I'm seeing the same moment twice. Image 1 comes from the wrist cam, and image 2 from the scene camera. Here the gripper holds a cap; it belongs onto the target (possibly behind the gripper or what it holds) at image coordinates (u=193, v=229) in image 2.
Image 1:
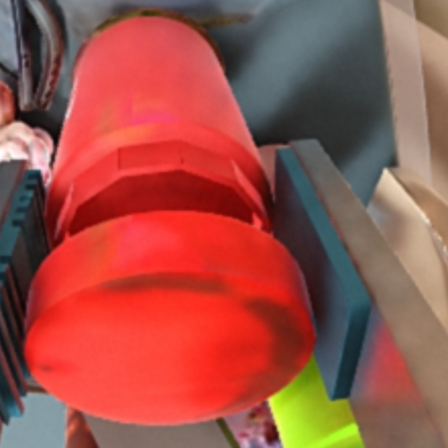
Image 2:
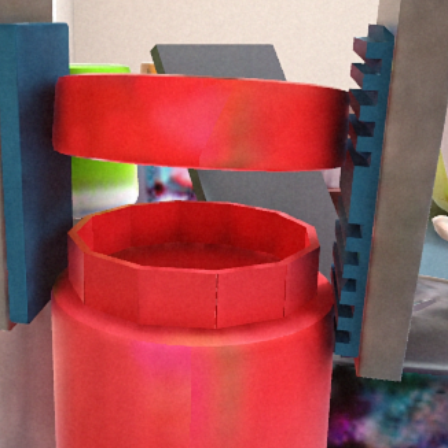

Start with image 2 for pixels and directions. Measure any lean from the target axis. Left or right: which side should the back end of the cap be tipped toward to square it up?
Left
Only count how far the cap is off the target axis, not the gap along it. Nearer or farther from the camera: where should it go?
nearer
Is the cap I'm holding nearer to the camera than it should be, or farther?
It's farther than it should be.
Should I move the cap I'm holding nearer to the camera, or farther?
I should move it nearer.
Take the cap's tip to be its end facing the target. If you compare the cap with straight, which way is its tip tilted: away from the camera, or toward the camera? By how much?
Toward the camera, 6 degrees
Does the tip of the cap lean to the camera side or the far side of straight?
It leans to the camera side, by 6°.
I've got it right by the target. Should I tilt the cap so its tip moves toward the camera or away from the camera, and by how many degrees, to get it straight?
Tip away from the camera, 6°
